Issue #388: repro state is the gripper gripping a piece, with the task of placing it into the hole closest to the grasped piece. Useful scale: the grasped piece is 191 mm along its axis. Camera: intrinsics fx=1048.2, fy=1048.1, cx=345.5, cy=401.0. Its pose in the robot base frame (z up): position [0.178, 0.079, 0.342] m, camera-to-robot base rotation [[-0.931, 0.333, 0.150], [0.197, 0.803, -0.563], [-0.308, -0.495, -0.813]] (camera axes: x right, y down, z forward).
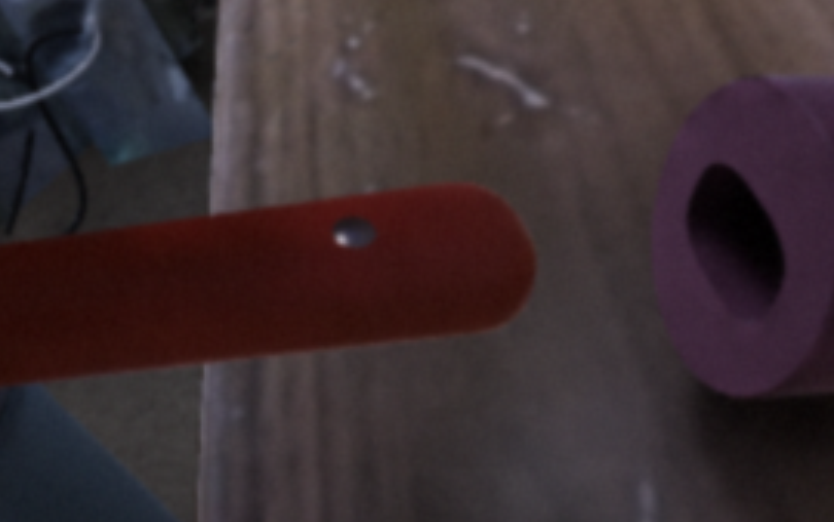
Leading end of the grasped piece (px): [525, 248]
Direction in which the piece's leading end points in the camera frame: [0.97, -0.14, 0.22]
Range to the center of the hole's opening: 12.0 cm
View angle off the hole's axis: 56°
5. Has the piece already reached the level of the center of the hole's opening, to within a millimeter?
No
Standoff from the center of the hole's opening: 23 mm
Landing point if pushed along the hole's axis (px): [723, 239]
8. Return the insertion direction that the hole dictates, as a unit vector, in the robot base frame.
[-0.89, 0.00, -0.45]
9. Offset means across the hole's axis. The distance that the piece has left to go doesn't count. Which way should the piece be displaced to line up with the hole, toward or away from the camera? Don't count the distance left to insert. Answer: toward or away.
toward
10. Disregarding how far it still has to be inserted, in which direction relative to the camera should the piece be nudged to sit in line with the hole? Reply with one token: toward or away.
toward
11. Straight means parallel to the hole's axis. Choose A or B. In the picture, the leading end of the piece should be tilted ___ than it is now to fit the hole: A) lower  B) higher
A
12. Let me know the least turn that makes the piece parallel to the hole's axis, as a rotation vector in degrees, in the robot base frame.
[1, -3, -2]
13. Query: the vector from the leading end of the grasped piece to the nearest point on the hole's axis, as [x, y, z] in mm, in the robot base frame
[-0.5, 1.3, 0.9]
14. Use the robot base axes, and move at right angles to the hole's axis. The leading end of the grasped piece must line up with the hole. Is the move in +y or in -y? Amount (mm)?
+y, 1 mm
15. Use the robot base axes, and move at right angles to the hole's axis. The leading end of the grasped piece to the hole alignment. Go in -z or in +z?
+z
